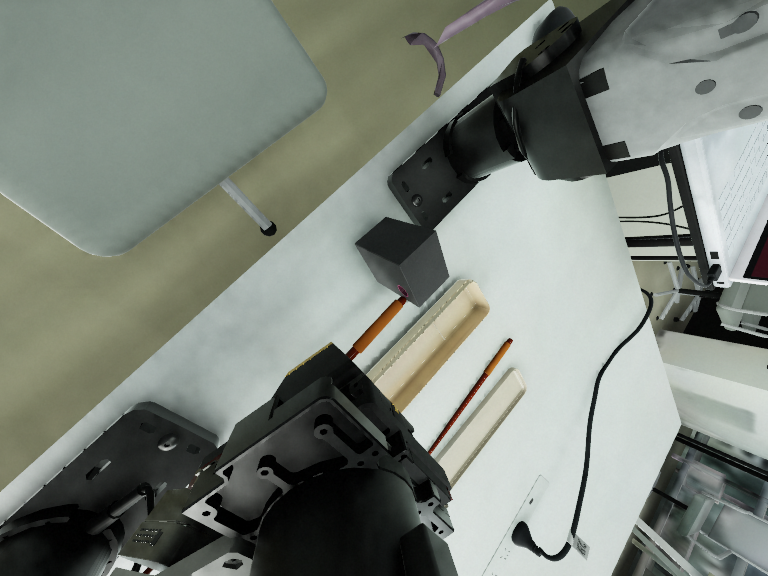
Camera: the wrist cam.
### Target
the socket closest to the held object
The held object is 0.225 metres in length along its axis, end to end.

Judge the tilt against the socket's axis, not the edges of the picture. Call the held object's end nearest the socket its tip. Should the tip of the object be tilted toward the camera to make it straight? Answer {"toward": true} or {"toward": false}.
{"toward": true}
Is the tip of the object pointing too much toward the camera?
No
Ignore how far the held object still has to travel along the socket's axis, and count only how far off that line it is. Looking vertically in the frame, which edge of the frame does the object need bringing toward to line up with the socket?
The top edge
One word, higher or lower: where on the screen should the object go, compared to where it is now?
higher
